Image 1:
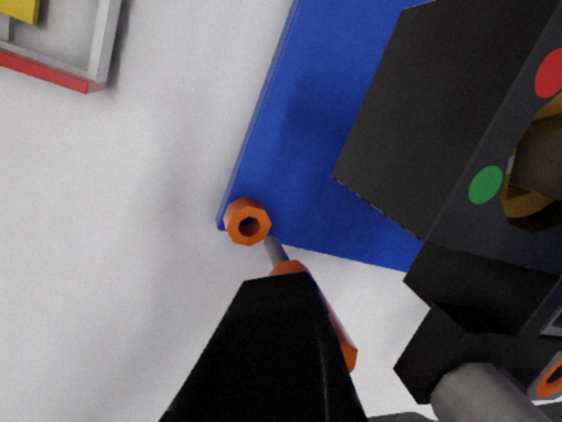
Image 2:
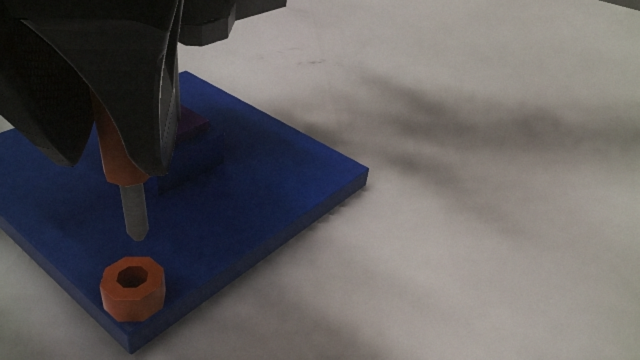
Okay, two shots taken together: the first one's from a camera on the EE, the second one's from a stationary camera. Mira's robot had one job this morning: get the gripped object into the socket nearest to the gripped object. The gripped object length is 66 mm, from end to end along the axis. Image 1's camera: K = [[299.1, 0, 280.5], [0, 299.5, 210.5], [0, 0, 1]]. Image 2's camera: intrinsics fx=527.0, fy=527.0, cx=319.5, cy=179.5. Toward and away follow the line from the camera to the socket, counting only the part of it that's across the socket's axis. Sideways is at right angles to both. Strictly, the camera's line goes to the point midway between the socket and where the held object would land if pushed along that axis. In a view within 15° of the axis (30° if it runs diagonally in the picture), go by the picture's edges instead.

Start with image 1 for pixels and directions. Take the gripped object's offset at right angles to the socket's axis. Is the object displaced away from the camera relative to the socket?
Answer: Yes
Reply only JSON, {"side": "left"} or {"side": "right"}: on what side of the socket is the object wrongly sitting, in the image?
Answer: {"side": "right"}
